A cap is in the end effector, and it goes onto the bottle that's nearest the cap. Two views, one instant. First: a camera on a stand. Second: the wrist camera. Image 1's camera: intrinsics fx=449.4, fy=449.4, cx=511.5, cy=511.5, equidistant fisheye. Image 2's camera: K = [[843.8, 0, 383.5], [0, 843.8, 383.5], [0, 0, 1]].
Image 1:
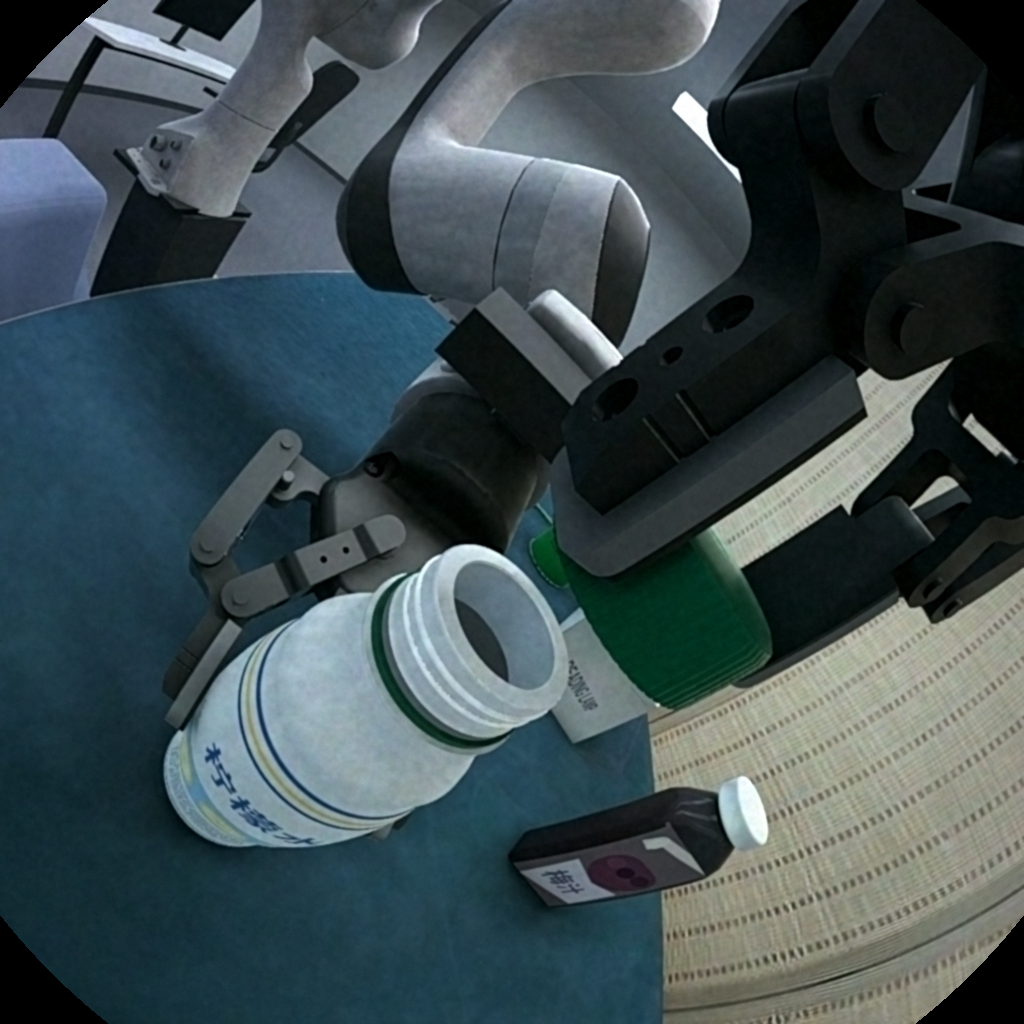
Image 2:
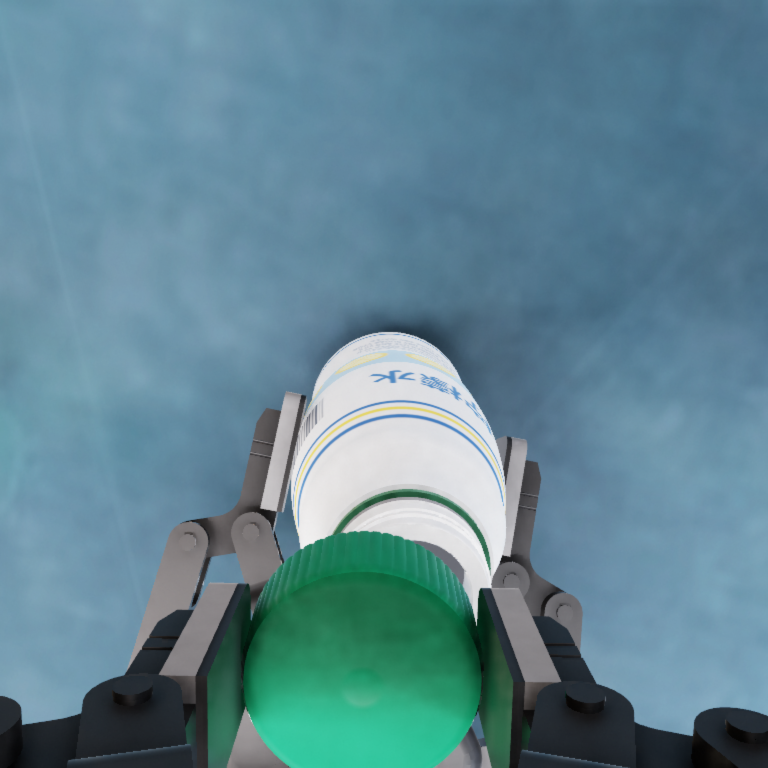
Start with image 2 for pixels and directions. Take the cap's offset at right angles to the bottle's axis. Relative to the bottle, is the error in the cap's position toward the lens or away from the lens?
Toward the lens

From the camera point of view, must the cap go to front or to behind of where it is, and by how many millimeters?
To behind, 2.4 mm
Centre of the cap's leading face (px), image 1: (631, 599)
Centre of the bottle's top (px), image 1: (509, 622)
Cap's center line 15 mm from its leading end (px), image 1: (704, 552)
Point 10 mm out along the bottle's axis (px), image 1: (551, 595)
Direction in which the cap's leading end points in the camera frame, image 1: [-0.72, 0.56, 0.40]
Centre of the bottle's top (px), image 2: (410, 599)
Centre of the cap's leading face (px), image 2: (363, 636)
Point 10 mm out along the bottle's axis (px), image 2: (412, 621)
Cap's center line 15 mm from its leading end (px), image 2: (362, 678)
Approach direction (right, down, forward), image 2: [-0.02, -0.19, 0.98]
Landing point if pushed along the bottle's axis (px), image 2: (364, 590)
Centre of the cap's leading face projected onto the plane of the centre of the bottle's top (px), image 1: (546, 650)
